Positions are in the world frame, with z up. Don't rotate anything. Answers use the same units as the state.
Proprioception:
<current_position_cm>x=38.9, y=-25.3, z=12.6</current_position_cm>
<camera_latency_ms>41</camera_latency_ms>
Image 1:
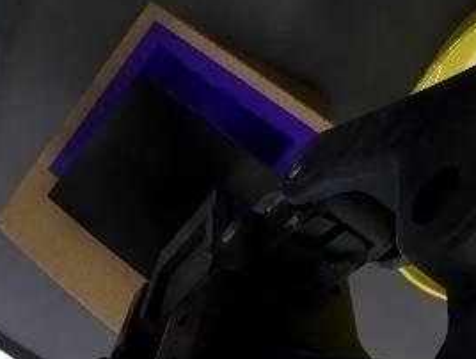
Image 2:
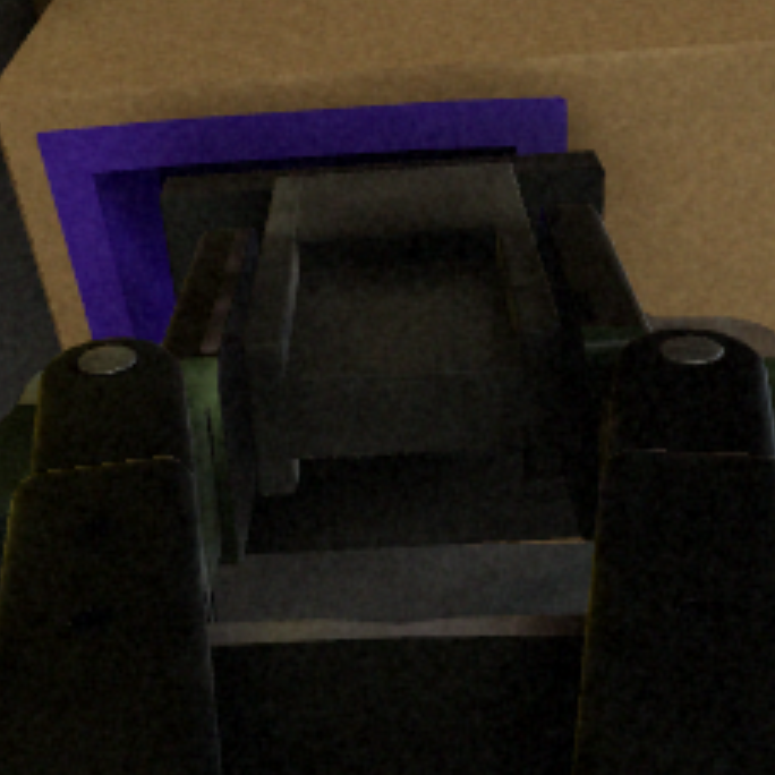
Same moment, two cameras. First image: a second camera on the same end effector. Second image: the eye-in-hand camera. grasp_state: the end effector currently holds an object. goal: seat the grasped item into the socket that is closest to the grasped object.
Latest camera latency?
41 ms

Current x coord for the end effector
38.9 cm
